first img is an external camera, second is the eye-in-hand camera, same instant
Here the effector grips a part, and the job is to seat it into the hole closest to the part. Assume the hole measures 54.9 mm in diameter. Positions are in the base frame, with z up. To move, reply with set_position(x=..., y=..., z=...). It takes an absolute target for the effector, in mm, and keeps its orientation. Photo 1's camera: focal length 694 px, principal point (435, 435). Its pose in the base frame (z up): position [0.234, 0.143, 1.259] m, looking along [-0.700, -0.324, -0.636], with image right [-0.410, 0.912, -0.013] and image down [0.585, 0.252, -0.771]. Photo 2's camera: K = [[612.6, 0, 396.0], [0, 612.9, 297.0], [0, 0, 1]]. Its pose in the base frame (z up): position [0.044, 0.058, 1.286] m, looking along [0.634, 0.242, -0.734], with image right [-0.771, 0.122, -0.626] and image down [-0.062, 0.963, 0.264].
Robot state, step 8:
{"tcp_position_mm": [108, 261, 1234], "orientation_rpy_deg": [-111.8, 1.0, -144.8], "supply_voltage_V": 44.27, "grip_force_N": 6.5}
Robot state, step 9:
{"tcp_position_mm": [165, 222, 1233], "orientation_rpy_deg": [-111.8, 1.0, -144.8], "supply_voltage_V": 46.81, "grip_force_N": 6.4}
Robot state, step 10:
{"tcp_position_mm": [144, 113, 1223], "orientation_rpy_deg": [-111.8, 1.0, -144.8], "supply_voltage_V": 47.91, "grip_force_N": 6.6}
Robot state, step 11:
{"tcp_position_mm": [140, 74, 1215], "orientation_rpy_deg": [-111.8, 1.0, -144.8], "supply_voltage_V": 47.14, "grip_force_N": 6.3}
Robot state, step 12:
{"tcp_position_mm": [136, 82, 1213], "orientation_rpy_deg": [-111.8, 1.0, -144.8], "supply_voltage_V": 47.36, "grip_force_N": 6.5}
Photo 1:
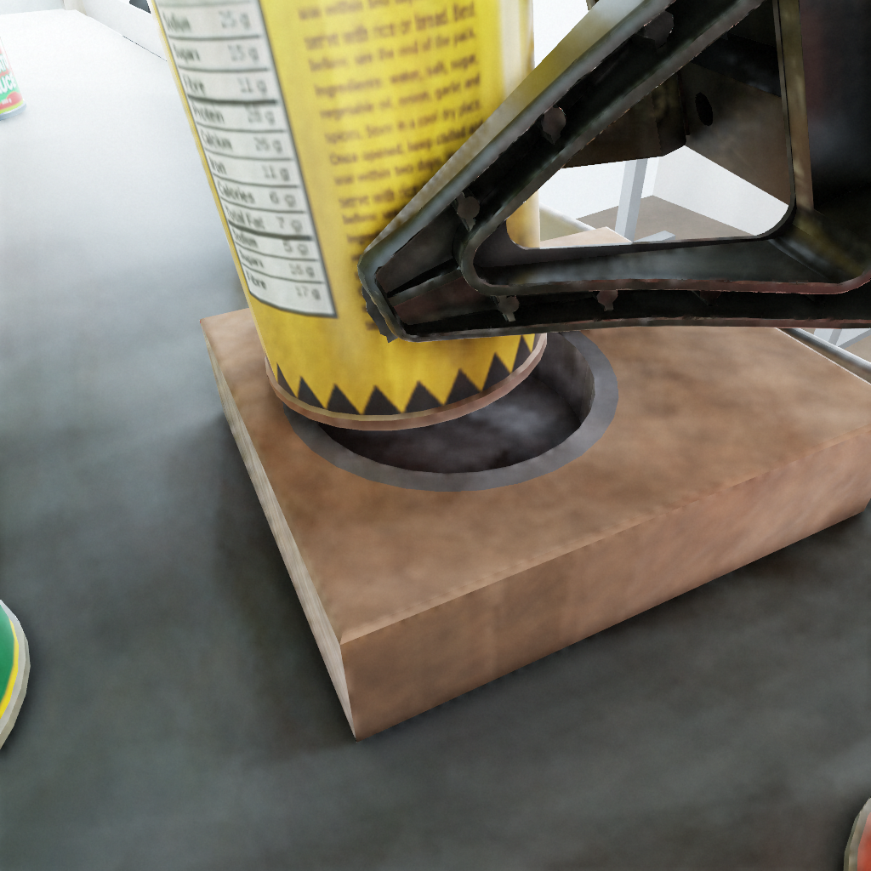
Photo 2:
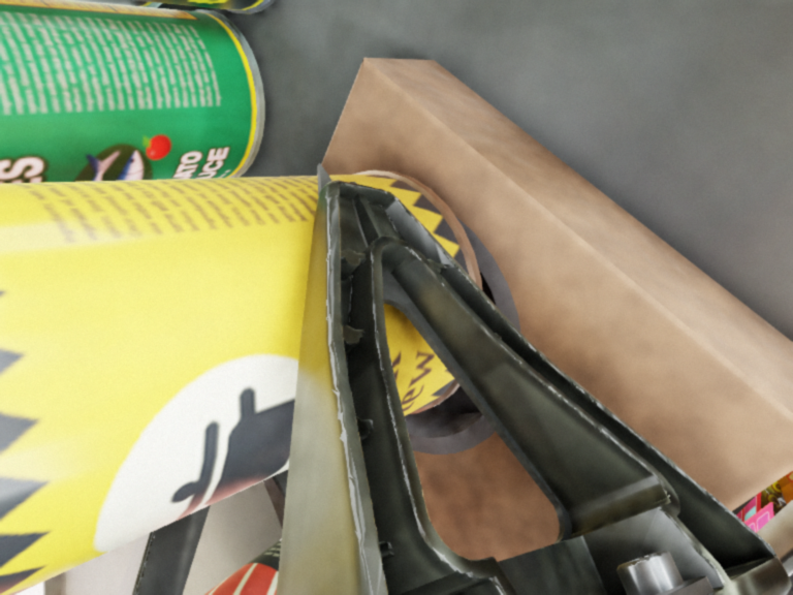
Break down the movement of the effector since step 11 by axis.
[-4, 8, -2]
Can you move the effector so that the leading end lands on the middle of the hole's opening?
set_position(x=137, y=91, z=1208)
